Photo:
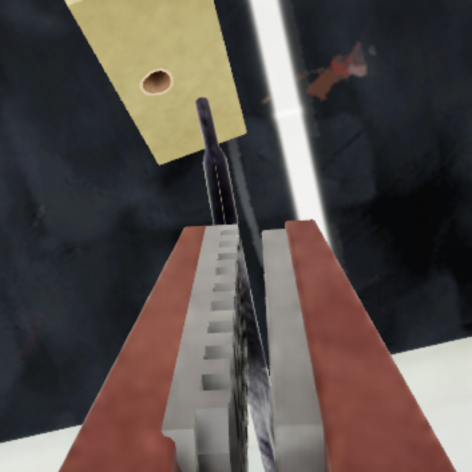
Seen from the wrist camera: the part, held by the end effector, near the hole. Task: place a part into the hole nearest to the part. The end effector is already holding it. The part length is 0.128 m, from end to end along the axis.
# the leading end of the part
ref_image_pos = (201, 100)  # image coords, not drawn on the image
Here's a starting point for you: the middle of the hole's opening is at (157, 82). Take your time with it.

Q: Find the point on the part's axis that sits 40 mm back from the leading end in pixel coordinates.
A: (258, 356)
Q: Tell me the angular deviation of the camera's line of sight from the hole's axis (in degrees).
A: 50°
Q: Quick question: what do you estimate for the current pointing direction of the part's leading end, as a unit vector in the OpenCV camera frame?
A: [-0.22, -0.95, 0.22]
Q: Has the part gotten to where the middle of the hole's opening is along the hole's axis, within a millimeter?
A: No
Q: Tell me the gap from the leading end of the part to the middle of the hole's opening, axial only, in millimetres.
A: 14 mm
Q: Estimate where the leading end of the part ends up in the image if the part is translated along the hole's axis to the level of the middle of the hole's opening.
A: (177, 34)
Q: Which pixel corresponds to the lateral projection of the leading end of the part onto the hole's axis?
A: (177, 145)
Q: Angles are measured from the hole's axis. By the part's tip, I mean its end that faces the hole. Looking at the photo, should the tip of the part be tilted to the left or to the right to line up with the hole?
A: To the left.
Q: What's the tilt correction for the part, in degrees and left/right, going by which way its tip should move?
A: 6° left
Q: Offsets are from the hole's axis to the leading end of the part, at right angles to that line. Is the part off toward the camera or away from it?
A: toward
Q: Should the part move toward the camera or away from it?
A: away
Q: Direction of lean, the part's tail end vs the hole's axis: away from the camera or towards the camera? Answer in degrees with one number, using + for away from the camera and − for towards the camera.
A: 6
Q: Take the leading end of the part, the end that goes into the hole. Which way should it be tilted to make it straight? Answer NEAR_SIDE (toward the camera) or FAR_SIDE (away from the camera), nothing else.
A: FAR_SIDE
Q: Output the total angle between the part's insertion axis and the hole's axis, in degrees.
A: 9°
